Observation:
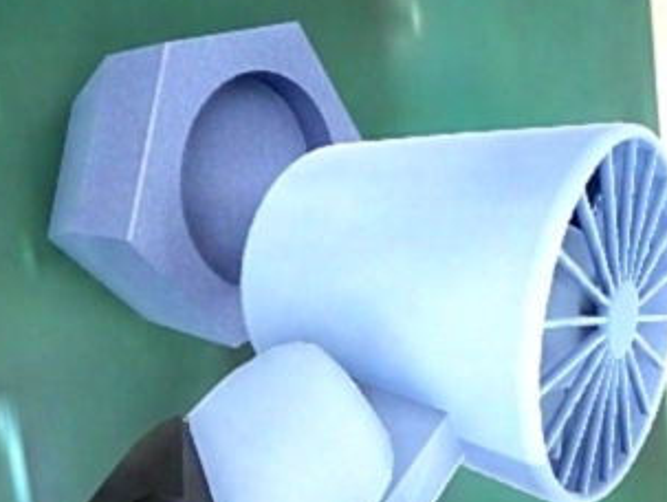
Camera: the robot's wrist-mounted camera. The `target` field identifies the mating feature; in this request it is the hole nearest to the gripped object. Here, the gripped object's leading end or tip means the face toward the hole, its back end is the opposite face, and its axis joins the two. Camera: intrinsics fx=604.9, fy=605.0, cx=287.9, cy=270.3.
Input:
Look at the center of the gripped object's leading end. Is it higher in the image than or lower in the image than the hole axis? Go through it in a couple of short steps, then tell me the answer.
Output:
Leading end at (337,272), hole at (268,184)
Gap along the axis ≈ 36.2 mm
Pushed straight in, it lands at (223,253)
Its miss has a component of 73.8 px toward the bottom of the picture
Scale that way ≈ 3.94 px/mm
Offset = 73.8 / 3.94 = 18.7 mm
So: lower
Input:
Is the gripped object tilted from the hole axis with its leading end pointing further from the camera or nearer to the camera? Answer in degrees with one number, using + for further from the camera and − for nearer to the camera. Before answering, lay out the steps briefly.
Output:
Leading end at (337,272)
50 mm back along its center line: (585,313)
If it were straight, that would be at (594,313)
The difference has a component of 8.6 px nearer to the camera
At about 2.15 px/mm, that's 8.6 / 2.15 = 4.0 mm
Its back end leans asin(4.0 / 50) = 5° that way, so its leading end points further from the camera
So: 5
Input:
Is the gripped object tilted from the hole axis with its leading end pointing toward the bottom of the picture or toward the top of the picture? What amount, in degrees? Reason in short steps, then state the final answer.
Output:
Leading end at (337,272)
50 mm back along its center line: (585,313)
If it were straight, that would be at (594,313)
The difference has a component of 1.3 px toward the top of the picture
At about 6.68 px/mm, that's 1.3 / 6.68 = 0.2 mm
Its back end leans asin(0.2 / 50) = 0° that way
So: 0 deg
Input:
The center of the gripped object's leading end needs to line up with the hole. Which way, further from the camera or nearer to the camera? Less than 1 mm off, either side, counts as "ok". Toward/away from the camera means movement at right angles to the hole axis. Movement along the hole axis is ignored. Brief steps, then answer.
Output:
Leading end at (337,272), hole at (268,184)
Gap along the axis ≈ 36.2 mm
Pushed straight in, it lands at (223,253)
Its miss has a component of 38.9 px nearer to the camera
Scale that way ≈ 2.89 px/mm
Offset = 38.9 / 2.89 = 13.5 mm
So: further
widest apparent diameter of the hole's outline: 221 px
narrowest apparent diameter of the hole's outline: 156 px
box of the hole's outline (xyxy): [180, 70, 337, 291]
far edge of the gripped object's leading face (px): (412,273)
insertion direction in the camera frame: [-0.73, -0.12, 0.68]
